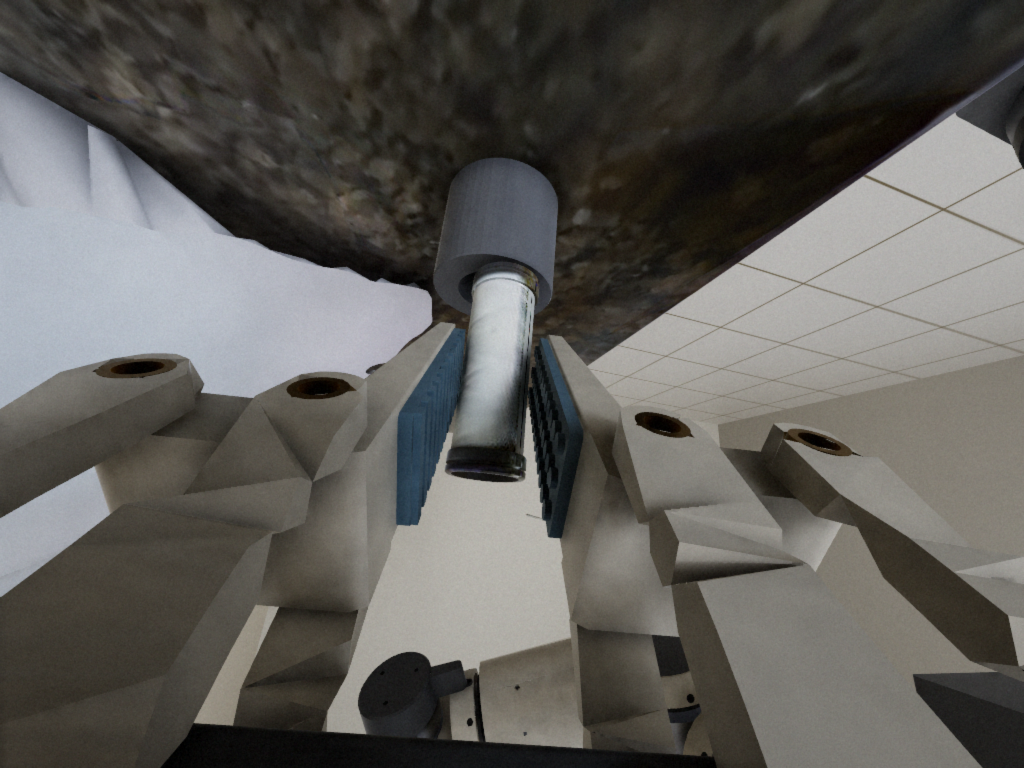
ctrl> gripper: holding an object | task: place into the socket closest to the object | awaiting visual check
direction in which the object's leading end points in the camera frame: [0.08, -0.93, 0.37]

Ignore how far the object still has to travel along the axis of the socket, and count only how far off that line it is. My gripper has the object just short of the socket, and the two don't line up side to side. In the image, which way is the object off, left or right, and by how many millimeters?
Right, 4.1 mm
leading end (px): (506, 282)
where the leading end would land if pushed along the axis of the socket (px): (507, 276)

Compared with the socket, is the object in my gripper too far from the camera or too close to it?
It's too close to the camera.

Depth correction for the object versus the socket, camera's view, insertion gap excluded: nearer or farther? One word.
farther
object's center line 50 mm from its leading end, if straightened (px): (488, 445)
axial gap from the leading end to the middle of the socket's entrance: 0.0024 m
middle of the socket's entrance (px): (492, 292)
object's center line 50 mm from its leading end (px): (489, 443)

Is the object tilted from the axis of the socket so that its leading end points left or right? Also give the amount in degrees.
0 degrees
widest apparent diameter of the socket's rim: 70 px
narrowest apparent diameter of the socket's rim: 38 px

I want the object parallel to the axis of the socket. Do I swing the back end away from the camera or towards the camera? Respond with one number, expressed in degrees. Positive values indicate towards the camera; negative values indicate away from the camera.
-3
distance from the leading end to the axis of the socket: 0.0110 m
